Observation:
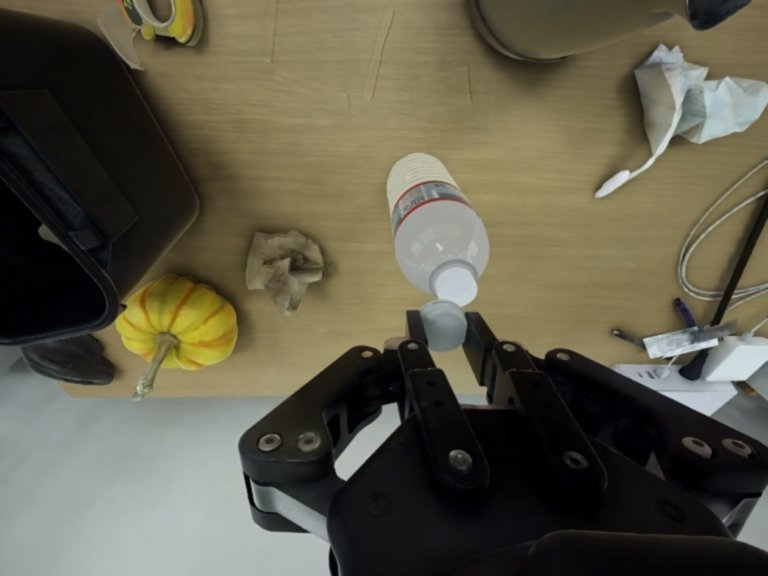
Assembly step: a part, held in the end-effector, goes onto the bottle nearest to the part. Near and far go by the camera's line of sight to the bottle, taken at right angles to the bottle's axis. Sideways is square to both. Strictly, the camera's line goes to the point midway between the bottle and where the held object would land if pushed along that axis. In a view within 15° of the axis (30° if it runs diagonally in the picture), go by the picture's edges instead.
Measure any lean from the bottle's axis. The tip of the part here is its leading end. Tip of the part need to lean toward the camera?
Yes
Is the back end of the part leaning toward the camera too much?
Yes
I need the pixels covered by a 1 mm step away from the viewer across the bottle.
1.4
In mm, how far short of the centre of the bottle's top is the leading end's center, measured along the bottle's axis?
8.8 mm
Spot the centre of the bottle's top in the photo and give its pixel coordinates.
[457, 292]
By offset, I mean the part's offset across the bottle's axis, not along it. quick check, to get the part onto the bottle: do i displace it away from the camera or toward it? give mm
toward the camera, 8.8 mm
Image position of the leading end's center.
[439, 321]
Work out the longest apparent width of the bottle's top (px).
41
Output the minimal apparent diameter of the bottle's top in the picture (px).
30
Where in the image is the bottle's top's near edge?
[453, 277]
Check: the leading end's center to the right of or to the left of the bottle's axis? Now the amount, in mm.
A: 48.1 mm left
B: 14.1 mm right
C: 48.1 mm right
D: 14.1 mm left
D
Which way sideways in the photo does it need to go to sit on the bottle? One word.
right
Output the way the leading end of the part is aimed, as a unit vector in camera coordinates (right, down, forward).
[0.02, -0.43, 0.90]
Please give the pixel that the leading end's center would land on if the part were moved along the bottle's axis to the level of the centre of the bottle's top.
[437, 311]
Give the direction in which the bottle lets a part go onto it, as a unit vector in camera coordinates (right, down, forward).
[-0.04, -0.60, 0.80]
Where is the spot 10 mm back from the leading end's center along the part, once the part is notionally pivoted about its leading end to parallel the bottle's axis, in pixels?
[443, 334]
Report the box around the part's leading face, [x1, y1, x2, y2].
[415, 299, 465, 341]
